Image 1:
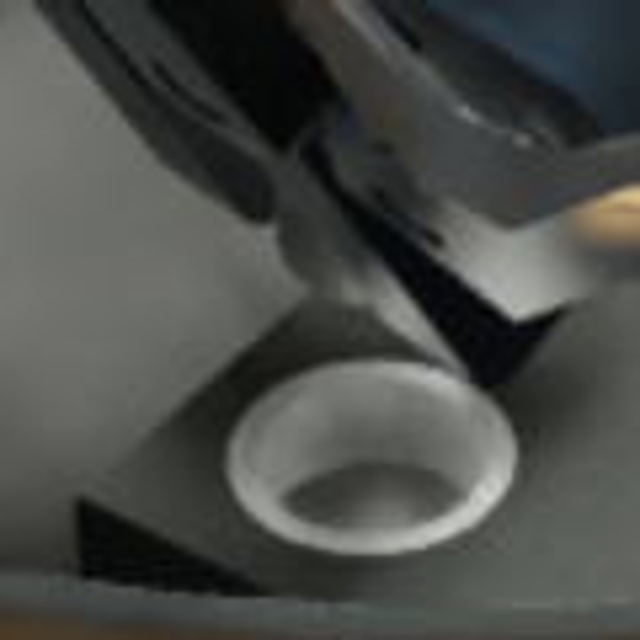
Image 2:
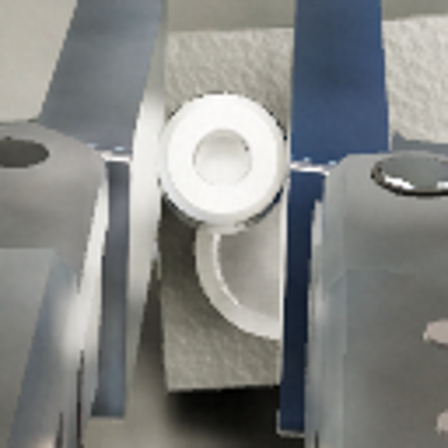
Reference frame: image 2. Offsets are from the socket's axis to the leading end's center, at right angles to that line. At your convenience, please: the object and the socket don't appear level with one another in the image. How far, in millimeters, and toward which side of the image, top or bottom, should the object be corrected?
Toward the bottom, 6 mm

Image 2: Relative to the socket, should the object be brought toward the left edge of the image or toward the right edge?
It should be brought toward the right edge.

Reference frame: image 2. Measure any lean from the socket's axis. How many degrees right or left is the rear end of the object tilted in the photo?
4.2° right.

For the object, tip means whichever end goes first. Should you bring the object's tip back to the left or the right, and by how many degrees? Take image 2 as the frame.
The right, 4.2°
